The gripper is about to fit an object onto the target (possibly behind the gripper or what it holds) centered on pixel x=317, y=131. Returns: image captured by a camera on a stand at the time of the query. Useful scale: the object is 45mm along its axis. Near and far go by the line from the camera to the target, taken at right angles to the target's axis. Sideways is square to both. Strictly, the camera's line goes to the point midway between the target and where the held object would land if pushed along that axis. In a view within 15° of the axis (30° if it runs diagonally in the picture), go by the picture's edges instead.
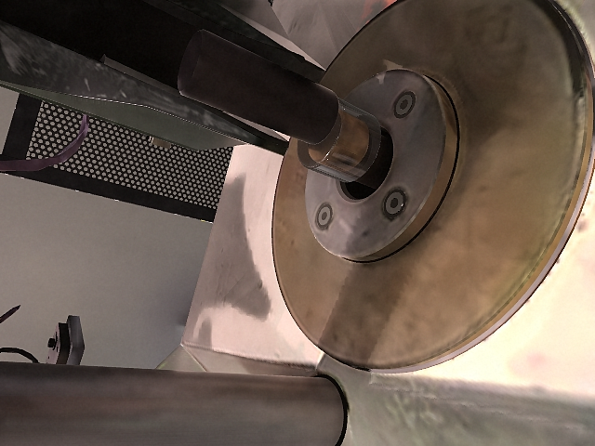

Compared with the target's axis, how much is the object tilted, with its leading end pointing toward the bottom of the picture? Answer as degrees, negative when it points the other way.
-1
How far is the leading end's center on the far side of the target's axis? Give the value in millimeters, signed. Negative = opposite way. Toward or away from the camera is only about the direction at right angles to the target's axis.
0
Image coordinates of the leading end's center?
(321, 118)
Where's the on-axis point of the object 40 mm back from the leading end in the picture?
(205, 68)
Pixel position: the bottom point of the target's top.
(302, 165)
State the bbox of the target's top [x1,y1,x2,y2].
[295, 95, 342, 167]
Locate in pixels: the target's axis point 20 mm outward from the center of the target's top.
(264, 108)
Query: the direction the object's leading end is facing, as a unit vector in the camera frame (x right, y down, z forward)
[0.82, 0.21, 0.53]
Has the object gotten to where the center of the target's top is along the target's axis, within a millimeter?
Yes
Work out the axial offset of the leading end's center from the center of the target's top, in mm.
1 mm
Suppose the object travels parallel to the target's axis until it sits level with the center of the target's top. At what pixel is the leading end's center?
(323, 118)
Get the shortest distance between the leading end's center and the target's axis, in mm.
4 mm
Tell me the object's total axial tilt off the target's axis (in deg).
1 degree
